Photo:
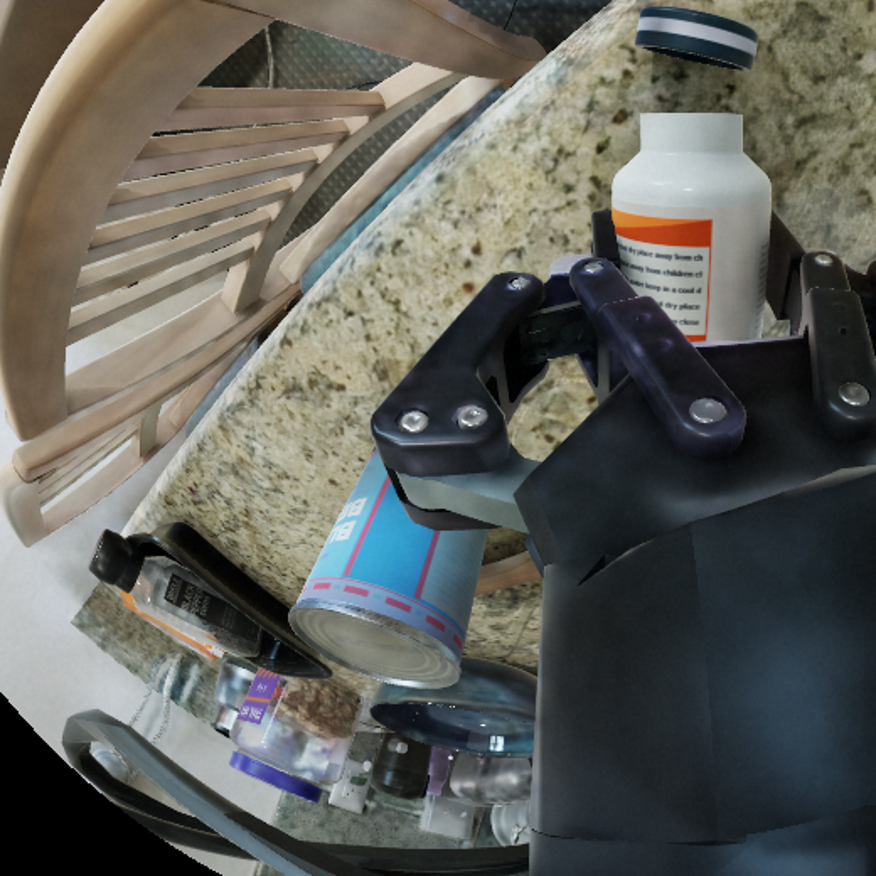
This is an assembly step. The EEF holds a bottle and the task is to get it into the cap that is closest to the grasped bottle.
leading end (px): (691, 114)
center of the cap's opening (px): (693, 58)
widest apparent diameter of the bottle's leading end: 102 px
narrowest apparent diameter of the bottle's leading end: 3 px
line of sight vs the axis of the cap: 86 degrees
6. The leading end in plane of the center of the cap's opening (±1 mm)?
no
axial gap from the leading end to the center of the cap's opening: 18 mm
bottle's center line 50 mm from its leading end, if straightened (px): (656, 264)
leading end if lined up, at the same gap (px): (682, 110)
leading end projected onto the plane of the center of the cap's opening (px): (703, 57)
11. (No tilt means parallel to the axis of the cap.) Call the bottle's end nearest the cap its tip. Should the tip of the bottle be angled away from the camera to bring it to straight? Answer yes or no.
no
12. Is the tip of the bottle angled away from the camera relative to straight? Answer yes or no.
yes
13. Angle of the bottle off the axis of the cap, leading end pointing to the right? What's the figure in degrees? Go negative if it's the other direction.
-13
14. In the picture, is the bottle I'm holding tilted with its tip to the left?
Yes
